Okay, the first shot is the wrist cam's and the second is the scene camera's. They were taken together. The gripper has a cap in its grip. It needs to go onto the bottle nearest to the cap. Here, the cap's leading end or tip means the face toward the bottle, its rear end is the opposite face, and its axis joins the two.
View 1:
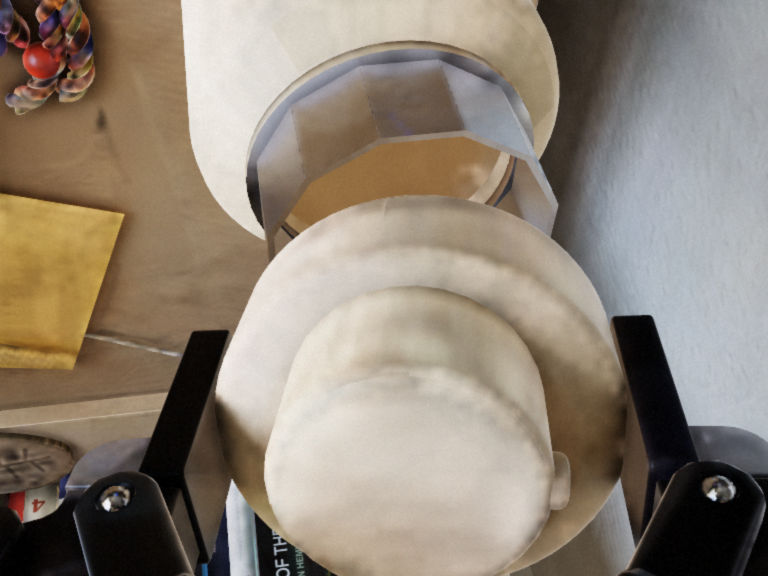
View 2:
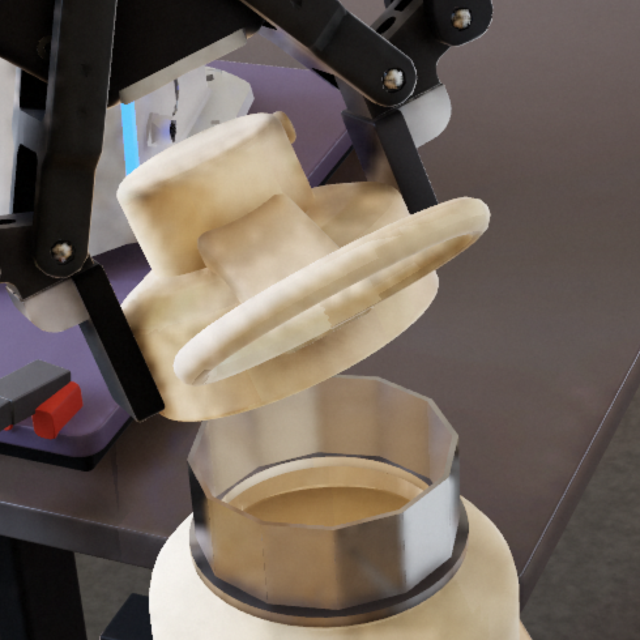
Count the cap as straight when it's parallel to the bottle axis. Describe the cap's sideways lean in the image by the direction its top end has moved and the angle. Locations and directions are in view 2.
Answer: Left, 20°

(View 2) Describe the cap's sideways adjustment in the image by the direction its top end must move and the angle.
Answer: Right, 20°

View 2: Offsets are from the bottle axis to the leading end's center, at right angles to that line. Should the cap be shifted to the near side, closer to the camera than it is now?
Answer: No

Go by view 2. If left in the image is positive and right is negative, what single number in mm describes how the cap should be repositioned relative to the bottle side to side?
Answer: -4.1 mm

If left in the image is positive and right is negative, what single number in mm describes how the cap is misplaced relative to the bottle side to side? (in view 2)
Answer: +4.1 mm

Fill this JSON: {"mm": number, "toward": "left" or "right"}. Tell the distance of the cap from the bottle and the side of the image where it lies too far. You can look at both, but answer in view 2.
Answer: {"mm": 4.1, "toward": "left"}

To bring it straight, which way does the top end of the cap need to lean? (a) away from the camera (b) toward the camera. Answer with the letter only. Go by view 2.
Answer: b

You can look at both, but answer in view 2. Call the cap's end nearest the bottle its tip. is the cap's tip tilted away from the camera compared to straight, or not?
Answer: no
